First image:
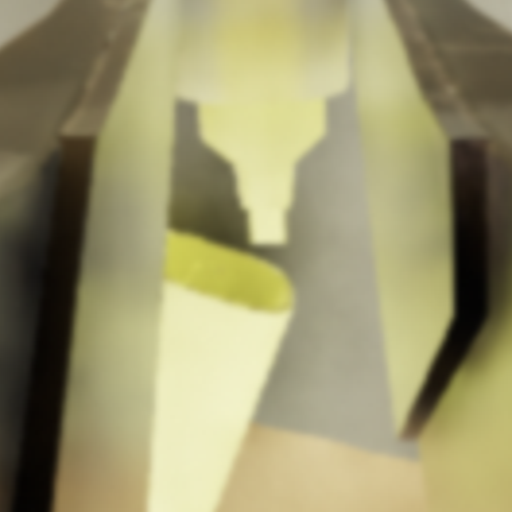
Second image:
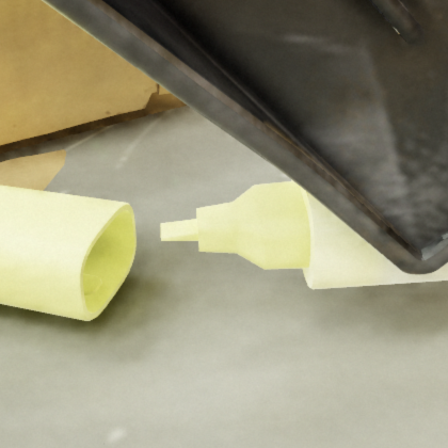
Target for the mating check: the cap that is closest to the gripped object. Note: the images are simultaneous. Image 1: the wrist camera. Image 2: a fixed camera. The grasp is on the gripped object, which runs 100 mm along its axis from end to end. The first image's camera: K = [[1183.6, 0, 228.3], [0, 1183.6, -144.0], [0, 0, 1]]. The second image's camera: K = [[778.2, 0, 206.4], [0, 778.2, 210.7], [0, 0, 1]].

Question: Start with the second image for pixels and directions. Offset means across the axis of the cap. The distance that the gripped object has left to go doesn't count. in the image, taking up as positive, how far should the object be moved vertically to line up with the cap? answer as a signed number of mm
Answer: -6.1 mm
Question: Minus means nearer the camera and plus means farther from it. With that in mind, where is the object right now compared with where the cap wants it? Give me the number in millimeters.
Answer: -9.1 mm
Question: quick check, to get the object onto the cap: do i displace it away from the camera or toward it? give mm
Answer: away from the camera, 9.1 mm
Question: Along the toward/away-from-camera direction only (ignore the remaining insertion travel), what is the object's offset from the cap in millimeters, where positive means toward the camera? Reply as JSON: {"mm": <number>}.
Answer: {"mm": 9.1}
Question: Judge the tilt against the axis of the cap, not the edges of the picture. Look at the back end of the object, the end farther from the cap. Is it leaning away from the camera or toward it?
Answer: Away
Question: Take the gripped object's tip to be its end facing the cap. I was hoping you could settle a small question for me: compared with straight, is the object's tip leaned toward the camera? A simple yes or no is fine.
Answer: Yes
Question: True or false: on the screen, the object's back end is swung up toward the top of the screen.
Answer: True
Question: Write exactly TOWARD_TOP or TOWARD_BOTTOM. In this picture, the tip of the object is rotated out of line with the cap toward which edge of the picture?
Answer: TOWARD_BOTTOM
